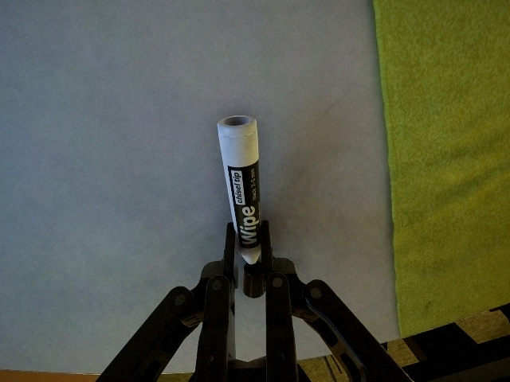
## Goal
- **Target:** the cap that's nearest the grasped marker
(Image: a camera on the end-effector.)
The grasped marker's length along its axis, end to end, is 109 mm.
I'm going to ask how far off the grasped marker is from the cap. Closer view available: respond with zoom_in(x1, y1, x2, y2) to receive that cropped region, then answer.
zoom_in(180, 190, 280, 290)
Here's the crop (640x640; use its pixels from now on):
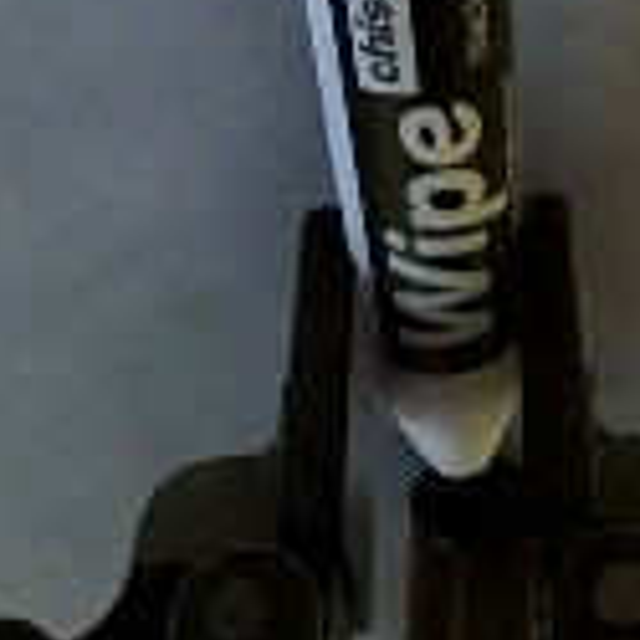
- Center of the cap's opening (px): (474, 496)
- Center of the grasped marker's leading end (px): (460, 448)
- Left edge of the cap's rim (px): (415, 497)
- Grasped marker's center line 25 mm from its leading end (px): (445, 315)
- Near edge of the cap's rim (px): (475, 541)
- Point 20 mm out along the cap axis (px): (473, 364)
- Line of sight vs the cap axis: 47°
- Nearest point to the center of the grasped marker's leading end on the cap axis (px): (474, 448)
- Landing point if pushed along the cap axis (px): (460, 496)
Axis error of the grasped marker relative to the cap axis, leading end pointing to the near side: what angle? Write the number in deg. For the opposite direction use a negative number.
-15
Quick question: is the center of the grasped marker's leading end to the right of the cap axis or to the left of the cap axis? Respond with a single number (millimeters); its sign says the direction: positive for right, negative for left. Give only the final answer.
-1.7
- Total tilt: 15°
